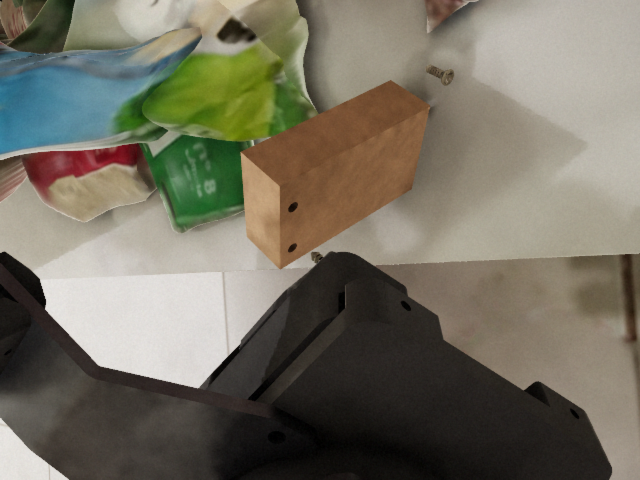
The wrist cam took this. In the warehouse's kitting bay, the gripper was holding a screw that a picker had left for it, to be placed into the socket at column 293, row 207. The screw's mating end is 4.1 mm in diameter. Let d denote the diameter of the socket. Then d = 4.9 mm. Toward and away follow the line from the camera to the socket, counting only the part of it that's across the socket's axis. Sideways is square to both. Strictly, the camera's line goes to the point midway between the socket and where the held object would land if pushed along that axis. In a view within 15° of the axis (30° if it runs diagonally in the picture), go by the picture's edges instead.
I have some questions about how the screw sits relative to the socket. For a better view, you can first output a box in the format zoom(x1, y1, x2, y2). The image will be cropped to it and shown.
zoom(220, 170, 330, 280)
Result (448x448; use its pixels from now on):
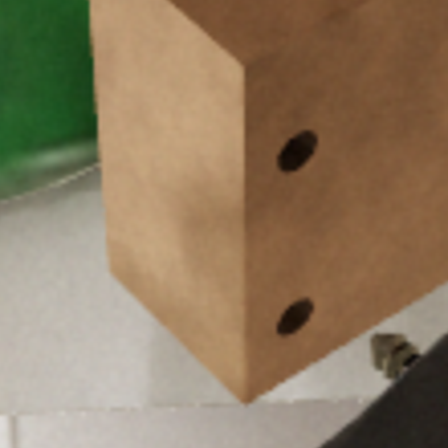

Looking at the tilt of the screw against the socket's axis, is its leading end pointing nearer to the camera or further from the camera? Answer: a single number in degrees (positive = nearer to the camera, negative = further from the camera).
3

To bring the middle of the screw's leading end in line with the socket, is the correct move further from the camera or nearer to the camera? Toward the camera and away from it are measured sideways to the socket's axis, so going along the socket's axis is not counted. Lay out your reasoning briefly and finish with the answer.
Leading end at (374, 338), socket at (297, 151)
Gap along the axis ≈ 22.4 mm
Pushed straight in, it lands at (223, 198)
Its miss has a component of 23.4 px nearer to the camera
Scale that way ≈ 5.74 px/mm
Offset = 23.4 / 5.74 = 4.1 mm
Answer: further
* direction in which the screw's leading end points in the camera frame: [-0.68, -0.59, 0.43]
